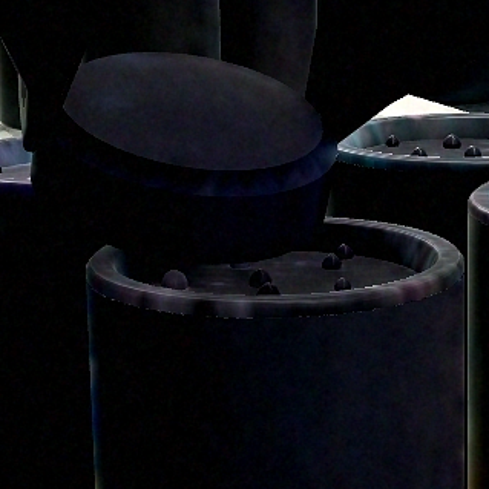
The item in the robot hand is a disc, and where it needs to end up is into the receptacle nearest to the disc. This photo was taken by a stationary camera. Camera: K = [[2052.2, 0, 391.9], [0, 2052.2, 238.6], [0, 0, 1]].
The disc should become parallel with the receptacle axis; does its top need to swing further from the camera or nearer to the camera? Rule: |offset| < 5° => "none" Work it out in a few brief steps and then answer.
If it were straight, the disc would be seen about 79° from end-on
It's seen about 63° from end-on
Its top leans 79 - 63 = 16° nearer to the camera, so its lower end points further from the camera
Answer: Further
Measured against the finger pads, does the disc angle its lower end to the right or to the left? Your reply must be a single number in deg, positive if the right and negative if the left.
0
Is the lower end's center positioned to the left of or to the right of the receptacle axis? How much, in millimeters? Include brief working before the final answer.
Lower end at x=179, y=189, receptacle at x=275, y=254
Gap along the axis ≈ 9.9 mm
Pushed straight in, it lands at x=181, y=238
Its miss has a component of 94.2 px to the left
Scale that way ≈ 5.15 px/mm
Offset = 94.2 / 5.15 = 18.3 mm
Answer: 18.3 mm left
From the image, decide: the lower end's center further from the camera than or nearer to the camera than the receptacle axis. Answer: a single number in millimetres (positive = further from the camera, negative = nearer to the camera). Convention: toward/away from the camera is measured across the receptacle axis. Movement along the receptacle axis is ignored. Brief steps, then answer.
Lower end at x=179, y=189, receptacle at x=275, y=254
Gap along the axis ≈ 9.9 mm
Pushed straight in, it lands at x=181, y=238
Its miss has a component of 18.3 px further from the camera
Scale that way ≈ 1.14 px/mm
Offset = 18.3 / 1.14 = 16.1 mm
Answer: 16.1
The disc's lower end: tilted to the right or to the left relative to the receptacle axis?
Left
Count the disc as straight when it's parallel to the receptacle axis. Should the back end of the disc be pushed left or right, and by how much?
Left, 10°
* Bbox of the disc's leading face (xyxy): [31, 122, 325, 264]
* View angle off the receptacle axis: 77°
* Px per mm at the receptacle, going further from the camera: 1.2
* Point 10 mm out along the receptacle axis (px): x=274, y=203
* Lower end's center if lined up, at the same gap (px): x=274, y=203
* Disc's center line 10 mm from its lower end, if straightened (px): x=178, y=139
